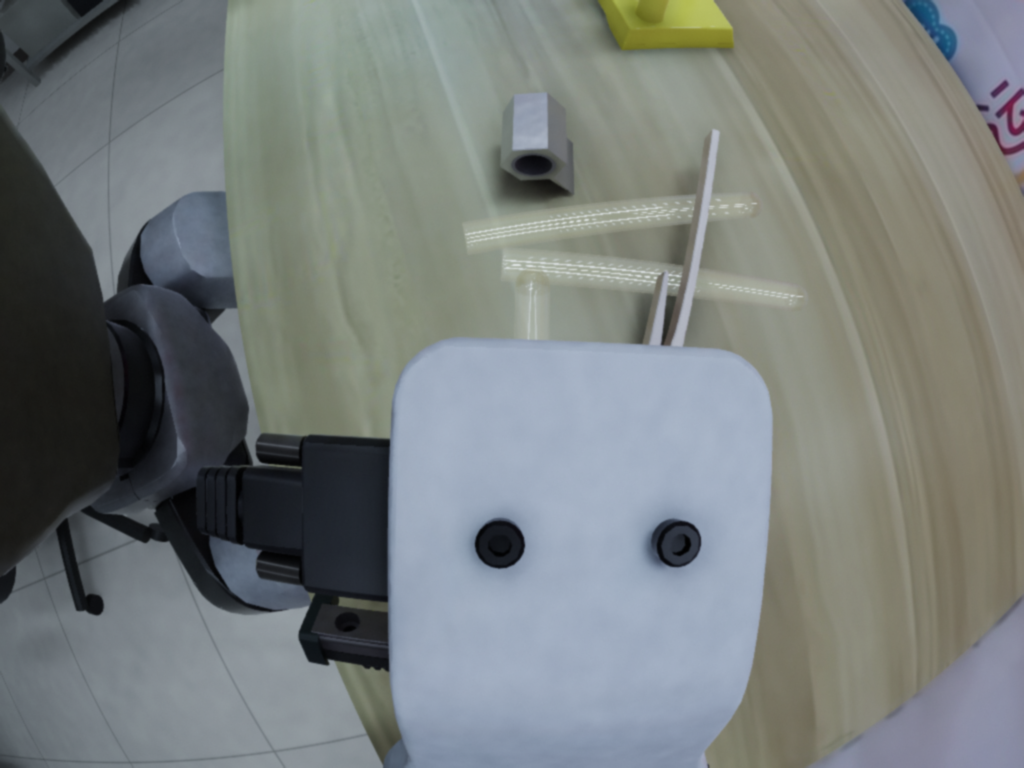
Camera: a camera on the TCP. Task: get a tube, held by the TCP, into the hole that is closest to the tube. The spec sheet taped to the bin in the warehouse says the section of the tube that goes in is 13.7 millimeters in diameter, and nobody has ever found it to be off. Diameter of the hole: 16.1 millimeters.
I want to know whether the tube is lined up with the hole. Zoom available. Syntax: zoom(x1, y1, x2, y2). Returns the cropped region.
zoom(400, 100, 640, 340)
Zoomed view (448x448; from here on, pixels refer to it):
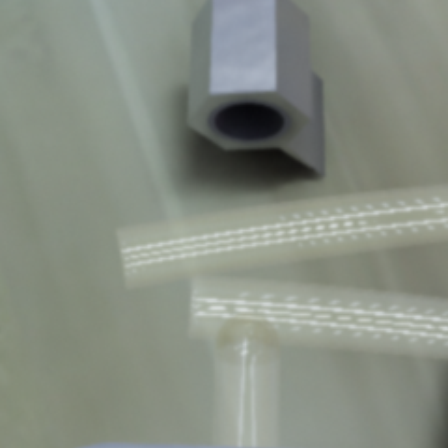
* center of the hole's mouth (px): [249, 122]
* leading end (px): [247, 316]
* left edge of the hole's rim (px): [214, 121]
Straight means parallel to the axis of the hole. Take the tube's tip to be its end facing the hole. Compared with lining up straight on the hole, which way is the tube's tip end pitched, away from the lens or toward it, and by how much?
Away from the lens, 6°
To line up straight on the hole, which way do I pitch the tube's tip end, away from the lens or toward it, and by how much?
Toward the lens, 6°
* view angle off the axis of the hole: 57 degrees
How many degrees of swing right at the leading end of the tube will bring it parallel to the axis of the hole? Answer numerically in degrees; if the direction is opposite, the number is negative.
+1
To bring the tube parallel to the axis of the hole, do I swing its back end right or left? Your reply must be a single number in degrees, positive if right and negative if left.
-1
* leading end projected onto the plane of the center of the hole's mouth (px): [250, 127]
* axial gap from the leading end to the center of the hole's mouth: 48 mm
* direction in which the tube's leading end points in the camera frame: [0.02, -0.97, 0.22]
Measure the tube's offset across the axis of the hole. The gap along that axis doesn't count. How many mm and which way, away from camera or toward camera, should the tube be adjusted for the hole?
2 mm toward the camera.
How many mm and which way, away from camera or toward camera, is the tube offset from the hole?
2 mm away from the camera.
